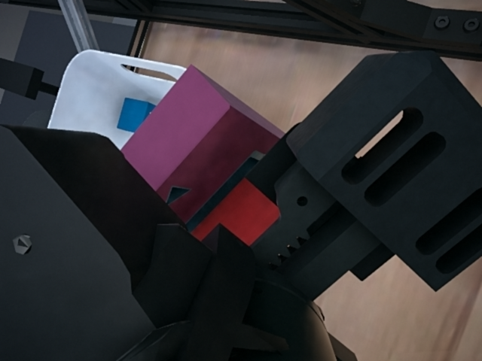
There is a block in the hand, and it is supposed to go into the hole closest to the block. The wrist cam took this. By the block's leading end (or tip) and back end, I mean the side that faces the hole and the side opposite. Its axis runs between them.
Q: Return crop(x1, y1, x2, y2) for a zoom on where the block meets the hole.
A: crop(140, 110, 300, 270)
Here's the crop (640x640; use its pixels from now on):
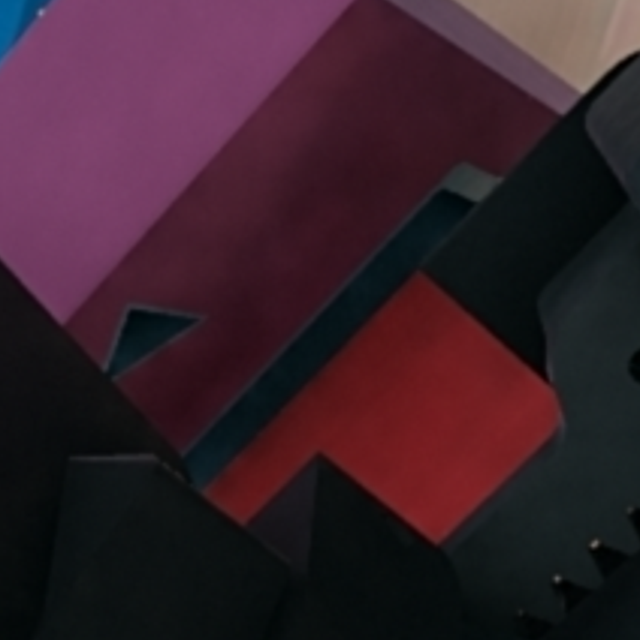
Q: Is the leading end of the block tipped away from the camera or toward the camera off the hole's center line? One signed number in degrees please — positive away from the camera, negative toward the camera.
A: -1
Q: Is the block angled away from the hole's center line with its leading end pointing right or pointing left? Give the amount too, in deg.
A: left, 1 degree
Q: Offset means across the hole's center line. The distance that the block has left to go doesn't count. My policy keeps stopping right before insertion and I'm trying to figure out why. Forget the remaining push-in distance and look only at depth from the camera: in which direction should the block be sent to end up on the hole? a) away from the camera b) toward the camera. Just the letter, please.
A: b
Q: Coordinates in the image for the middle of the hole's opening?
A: (309, 359)
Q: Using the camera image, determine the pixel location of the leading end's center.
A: (332, 383)
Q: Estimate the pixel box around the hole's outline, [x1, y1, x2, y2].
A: [131, 186, 488, 510]
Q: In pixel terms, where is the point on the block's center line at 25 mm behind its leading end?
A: (440, 517)
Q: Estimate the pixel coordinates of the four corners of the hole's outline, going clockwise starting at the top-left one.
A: (441, 186), (488, 206), (197, 507), (131, 510)
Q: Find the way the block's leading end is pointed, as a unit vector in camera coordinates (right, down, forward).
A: [-0.61, -0.70, 0.37]
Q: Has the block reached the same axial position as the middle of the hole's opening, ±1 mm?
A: yes
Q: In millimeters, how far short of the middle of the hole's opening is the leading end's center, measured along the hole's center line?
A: 0.3 mm
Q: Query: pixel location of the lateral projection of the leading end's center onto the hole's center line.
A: (311, 360)
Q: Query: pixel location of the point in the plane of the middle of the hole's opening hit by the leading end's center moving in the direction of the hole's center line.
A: (330, 381)
